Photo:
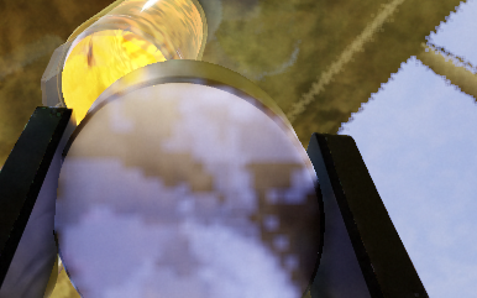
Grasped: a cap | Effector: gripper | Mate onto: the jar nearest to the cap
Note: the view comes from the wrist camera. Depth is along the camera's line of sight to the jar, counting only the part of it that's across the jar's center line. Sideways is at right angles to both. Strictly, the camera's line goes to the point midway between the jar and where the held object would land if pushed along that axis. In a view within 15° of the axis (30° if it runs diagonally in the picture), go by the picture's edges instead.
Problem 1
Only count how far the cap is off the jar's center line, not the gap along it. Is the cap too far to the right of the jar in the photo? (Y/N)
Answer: Y
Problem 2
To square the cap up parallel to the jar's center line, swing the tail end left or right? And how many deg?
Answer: 1° left
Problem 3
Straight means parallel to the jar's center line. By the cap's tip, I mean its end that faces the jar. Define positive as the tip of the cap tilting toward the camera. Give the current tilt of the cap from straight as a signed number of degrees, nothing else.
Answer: -10
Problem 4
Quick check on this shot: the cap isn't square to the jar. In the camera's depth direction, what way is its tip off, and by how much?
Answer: Away from the camera, 10°
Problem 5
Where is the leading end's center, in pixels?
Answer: x=184, y=179
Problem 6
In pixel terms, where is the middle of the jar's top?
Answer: x=107, y=101
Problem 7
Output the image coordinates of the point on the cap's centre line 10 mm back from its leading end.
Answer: x=181, y=205
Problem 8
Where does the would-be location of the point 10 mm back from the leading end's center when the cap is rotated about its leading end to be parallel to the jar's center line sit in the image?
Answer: x=175, y=212
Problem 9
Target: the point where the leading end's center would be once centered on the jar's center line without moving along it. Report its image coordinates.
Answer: x=61, y=152
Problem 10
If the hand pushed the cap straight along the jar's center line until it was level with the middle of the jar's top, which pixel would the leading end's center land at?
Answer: x=201, y=119
